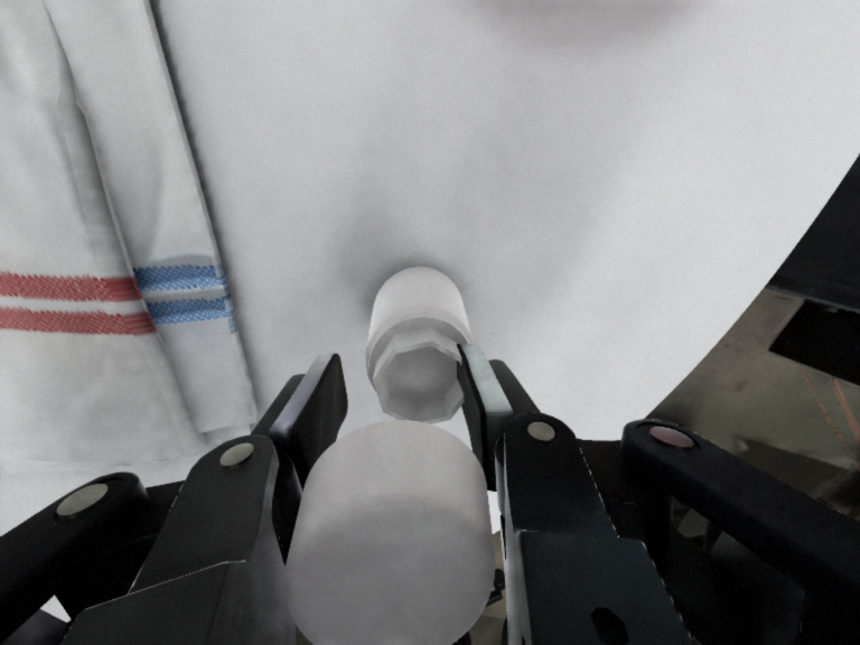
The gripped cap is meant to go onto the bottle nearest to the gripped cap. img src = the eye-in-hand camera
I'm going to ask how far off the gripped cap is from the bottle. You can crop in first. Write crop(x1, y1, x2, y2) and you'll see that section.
crop(150, 270, 520, 640)
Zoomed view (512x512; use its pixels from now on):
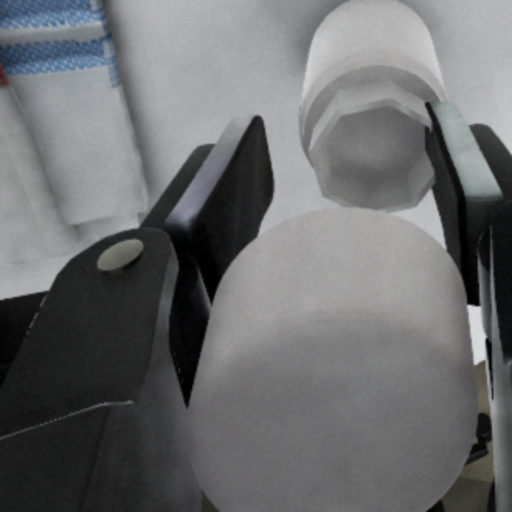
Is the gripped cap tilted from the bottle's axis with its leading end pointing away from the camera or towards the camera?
away
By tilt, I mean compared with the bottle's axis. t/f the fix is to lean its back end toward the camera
false
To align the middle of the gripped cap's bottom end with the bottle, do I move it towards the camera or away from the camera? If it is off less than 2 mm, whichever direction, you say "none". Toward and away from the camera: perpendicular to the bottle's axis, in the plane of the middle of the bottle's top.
towards
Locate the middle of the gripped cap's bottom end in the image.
(341, 324)
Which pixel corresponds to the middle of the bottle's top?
(377, 161)
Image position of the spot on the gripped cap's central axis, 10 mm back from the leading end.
(338, 403)
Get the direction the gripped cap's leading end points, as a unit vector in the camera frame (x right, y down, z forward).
[-0.07, -0.25, 0.97]
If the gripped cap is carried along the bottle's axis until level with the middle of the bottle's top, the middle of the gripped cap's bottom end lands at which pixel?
(347, 174)
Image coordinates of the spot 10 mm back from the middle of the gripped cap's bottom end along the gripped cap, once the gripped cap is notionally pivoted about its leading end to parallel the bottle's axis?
(337, 409)
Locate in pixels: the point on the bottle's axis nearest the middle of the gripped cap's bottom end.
(389, 304)
